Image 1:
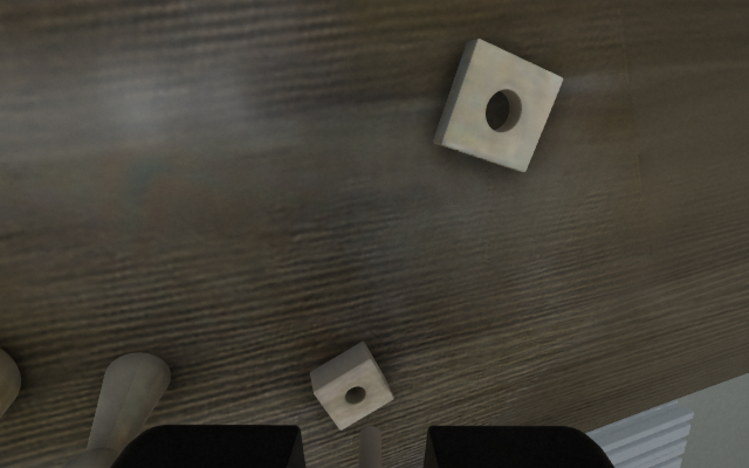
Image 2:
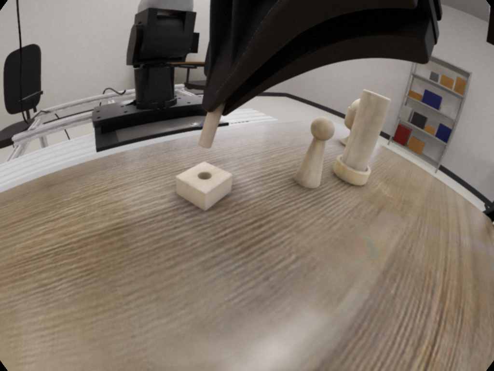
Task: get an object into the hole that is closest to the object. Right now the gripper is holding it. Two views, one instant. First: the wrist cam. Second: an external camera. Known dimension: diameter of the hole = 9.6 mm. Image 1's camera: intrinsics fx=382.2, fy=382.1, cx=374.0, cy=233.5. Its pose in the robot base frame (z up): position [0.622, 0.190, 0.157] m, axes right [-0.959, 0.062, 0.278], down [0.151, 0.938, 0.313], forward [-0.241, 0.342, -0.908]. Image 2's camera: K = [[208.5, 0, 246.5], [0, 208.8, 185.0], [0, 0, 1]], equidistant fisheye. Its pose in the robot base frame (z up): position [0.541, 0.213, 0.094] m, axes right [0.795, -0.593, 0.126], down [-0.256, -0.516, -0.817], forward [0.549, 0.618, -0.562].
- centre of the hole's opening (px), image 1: (355, 396)
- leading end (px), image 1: (370, 433)
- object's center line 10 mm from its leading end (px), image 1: (369, 454)
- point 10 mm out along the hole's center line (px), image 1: (360, 411)
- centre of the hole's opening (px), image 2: (204, 175)
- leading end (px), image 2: (204, 145)
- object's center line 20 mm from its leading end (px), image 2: (214, 116)
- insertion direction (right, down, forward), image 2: [-0.13, 0.82, 0.56]
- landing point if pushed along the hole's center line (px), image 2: (203, 175)
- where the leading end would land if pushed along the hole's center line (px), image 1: (357, 395)
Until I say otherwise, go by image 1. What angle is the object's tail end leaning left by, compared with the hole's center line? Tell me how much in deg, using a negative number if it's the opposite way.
16
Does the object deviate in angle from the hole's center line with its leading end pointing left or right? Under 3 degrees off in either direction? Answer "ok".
right
